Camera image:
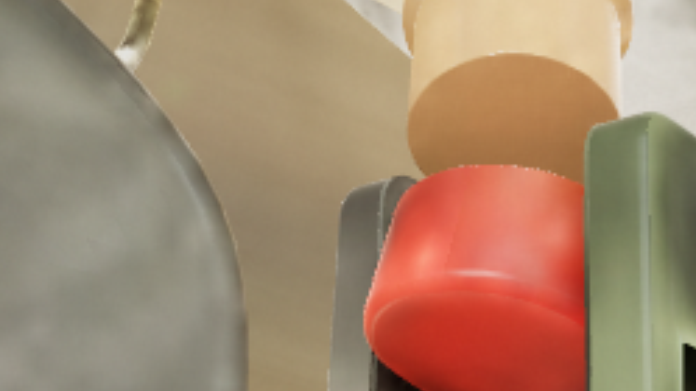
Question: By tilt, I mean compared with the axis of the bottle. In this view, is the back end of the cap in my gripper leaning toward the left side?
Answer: Yes

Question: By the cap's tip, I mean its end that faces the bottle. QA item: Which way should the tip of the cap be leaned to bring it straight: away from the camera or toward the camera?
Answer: The tip should be leaned 10° away from the camera.

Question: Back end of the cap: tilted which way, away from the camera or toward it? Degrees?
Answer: Away from the camera, 10°

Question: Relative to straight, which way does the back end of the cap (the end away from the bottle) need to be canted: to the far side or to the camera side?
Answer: Camera side
